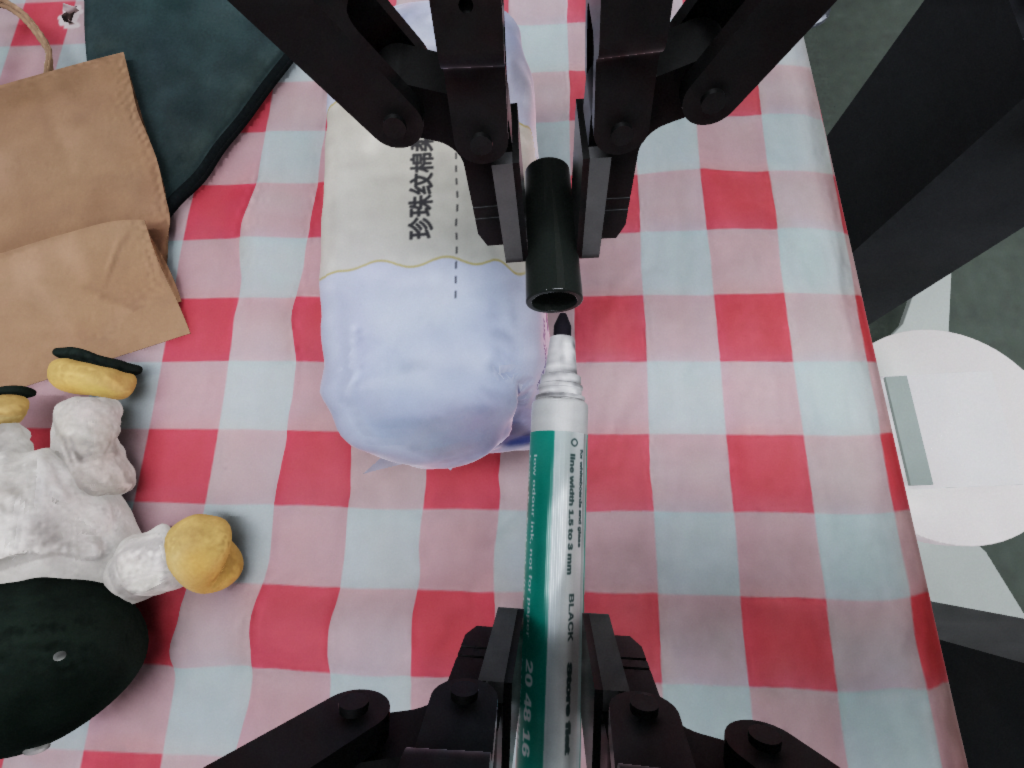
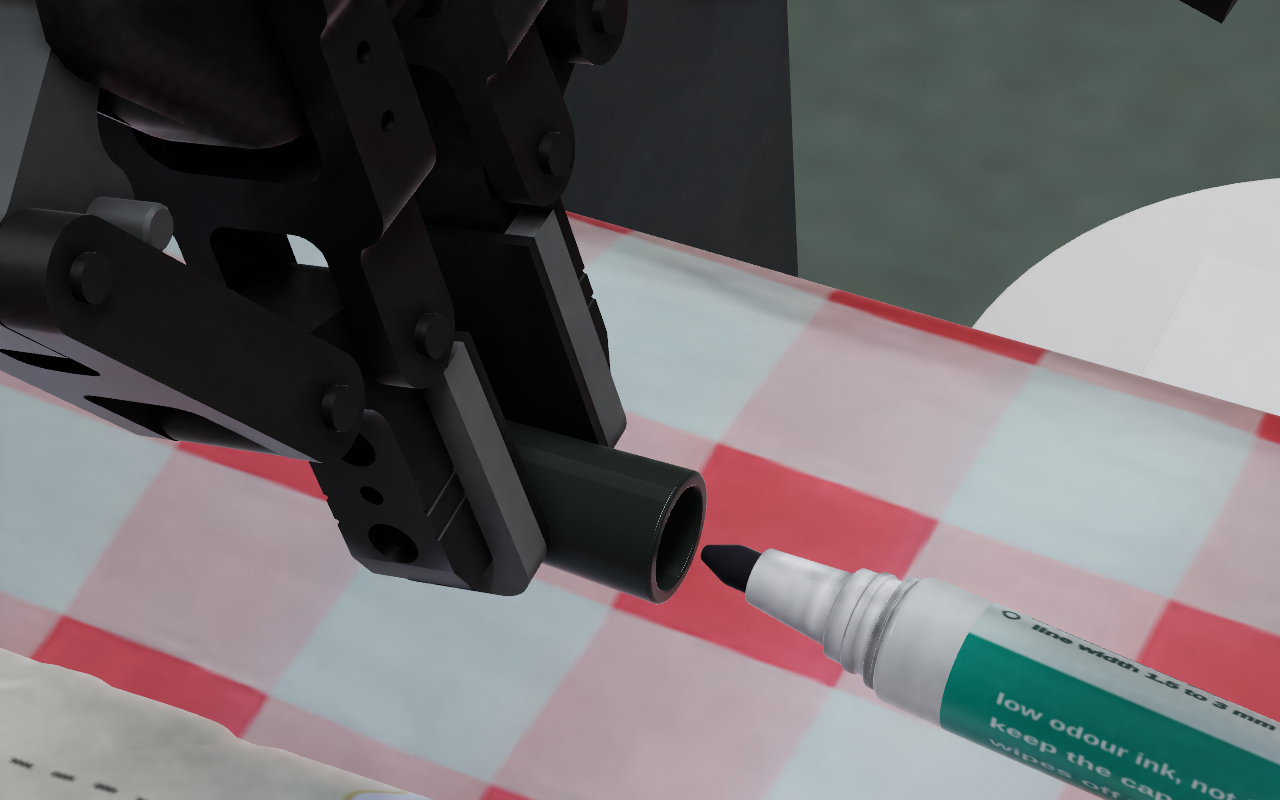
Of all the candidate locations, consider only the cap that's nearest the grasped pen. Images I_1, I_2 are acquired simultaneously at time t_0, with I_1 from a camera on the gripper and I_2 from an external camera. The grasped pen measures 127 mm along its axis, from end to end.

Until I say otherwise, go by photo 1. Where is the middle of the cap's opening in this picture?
(554, 302)

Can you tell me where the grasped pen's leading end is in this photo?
(563, 313)

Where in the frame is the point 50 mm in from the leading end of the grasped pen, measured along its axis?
(557, 487)

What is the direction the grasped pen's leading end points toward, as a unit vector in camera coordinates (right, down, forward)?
[0.05, -0.97, 0.22]

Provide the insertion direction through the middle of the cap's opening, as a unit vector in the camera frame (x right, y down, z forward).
[-0.03, -0.96, 0.26]

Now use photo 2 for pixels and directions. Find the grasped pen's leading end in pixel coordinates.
(703, 551)

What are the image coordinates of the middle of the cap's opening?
(679, 538)

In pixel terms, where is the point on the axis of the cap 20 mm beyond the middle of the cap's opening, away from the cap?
(835, 588)

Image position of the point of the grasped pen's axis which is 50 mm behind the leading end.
(1084, 715)

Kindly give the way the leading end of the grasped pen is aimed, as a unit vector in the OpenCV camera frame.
[-0.87, -0.36, 0.34]

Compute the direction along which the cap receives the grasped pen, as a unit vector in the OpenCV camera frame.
[-0.91, -0.28, 0.32]

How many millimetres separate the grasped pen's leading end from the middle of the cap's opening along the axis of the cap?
1.8 mm

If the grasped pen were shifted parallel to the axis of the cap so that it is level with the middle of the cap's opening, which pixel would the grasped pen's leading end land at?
(689, 547)

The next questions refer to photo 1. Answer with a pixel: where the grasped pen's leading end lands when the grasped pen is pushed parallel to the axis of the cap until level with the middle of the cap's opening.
(562, 307)

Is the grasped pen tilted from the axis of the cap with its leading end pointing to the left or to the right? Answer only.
Right

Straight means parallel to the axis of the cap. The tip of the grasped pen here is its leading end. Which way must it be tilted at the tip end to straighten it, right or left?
left

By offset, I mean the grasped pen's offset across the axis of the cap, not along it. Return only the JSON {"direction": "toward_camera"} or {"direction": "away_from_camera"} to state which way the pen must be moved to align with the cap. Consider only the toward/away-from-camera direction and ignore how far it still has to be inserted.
{"direction": "toward_camera"}

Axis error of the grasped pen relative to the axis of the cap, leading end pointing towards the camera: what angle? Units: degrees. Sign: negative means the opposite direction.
2.1

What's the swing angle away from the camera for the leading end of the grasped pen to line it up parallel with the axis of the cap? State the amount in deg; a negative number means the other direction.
2.1

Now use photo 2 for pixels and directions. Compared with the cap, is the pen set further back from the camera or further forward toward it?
Further back

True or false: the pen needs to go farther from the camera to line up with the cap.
False
